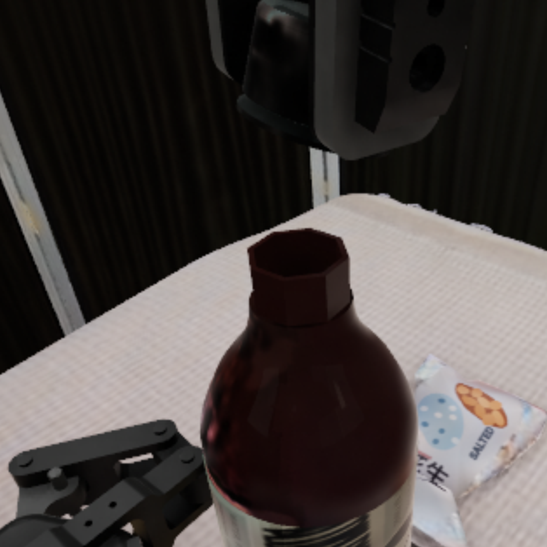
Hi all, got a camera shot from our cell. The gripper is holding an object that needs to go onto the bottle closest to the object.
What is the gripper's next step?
Tilt the object's back end 18° left and 5° toward the camera, pivoting on its leading end. Shift the object 5.3 mm left and 5.6 mm away from the camera. Then guide it straight on.
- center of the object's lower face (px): [315, 126]
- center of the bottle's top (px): [297, 251]
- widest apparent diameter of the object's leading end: 160 px
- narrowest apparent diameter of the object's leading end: 39 px
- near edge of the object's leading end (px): [321, 150]
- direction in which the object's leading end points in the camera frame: [-0.27, 0.79, 0.54]
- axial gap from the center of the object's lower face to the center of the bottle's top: 29.8 mm
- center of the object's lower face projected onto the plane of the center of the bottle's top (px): [322, 263]
